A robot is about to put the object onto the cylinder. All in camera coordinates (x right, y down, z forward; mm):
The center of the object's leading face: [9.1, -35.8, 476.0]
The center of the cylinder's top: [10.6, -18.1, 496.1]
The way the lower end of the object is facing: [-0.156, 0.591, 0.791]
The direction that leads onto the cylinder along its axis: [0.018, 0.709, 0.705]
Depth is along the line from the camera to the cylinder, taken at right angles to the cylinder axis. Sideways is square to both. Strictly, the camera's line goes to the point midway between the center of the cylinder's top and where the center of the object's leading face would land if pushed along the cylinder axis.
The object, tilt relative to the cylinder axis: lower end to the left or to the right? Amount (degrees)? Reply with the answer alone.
10 degrees left

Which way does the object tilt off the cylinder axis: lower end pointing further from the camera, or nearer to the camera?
further

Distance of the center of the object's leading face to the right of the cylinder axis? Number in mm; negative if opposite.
-1.0

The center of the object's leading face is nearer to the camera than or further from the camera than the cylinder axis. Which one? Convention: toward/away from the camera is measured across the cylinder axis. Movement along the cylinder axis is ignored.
nearer
